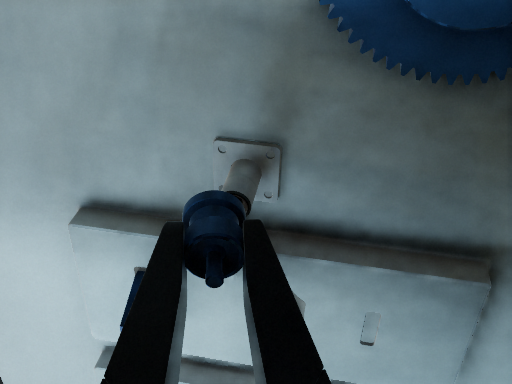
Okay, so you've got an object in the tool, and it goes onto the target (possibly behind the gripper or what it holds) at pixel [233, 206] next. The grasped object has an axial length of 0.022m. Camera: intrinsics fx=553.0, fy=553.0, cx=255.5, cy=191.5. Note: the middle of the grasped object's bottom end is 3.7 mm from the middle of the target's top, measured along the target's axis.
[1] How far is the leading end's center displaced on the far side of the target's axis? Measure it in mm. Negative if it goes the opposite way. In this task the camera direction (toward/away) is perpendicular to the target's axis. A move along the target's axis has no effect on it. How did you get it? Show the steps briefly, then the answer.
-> Leading end at [214, 214], target at [233, 206]
Gap along the axis ≈ 3.7 mm
Pushed straight on, it lands at [217, 205]
Its miss has a component of 4.5 px further from the camera
Scale that way ≈ 3.25 px/mm
Offset = 4.5 / 3.25 = 1.4 mm
So: 1.4
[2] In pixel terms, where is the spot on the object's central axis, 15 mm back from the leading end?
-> [214, 257]
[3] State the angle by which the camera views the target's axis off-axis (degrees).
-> 39
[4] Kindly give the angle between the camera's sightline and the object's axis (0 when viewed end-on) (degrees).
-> 38
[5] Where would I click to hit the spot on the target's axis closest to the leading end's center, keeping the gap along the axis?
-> [230, 215]
